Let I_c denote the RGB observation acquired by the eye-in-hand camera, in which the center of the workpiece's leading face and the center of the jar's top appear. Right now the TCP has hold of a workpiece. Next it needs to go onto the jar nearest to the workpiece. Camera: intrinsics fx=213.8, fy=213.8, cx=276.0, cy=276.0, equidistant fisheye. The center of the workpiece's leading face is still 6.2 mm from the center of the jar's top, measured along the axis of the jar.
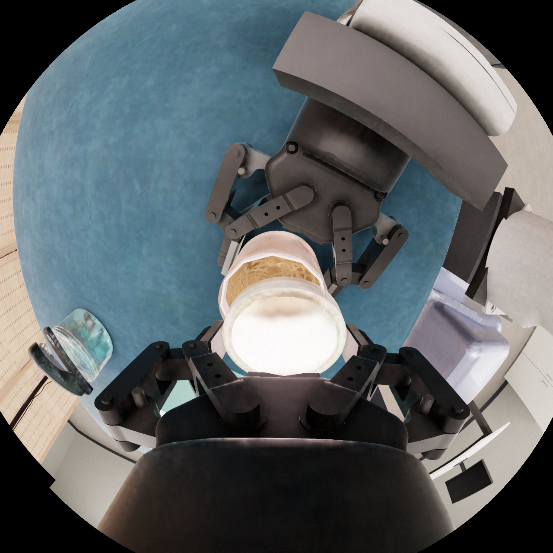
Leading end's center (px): (284, 330)
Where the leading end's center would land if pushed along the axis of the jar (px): (284, 325)
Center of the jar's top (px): (271, 306)
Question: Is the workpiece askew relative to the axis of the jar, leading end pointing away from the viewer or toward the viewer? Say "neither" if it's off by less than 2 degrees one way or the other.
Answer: neither
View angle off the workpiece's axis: 38 degrees
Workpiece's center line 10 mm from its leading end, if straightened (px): (284, 339)
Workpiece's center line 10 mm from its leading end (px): (284, 339)
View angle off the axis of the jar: 31 degrees
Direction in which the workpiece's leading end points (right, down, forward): [0.04, -0.40, 0.92]
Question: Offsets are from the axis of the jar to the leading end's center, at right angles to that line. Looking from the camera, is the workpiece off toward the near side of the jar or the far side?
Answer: Far side
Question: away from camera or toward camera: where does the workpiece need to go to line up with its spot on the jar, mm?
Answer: toward camera, 16.5 mm
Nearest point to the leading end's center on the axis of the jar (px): (271, 310)
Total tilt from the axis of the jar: 2 degrees
